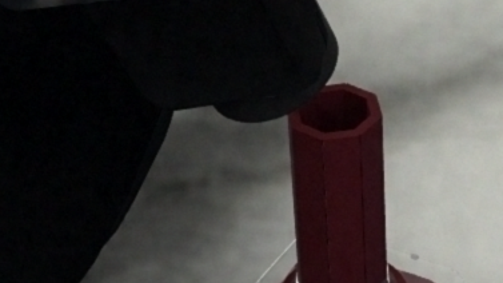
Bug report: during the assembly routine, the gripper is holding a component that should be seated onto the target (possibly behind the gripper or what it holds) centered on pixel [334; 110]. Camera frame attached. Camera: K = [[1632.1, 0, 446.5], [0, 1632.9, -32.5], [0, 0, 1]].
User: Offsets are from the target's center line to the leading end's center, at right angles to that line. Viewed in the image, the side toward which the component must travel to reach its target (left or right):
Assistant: Right
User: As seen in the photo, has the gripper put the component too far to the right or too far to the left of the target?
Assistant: It has put it too far to the left.
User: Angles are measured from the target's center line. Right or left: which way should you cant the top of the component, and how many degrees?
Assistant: Right, 18.3 degrees
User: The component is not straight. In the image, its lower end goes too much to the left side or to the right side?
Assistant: right
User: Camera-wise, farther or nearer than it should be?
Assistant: Nearer
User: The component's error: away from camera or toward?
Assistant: Toward the camera.
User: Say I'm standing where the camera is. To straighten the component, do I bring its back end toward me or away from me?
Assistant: Away
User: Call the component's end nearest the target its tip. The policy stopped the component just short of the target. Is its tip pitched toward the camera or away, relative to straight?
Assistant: Its tip is pitched away from the camera.
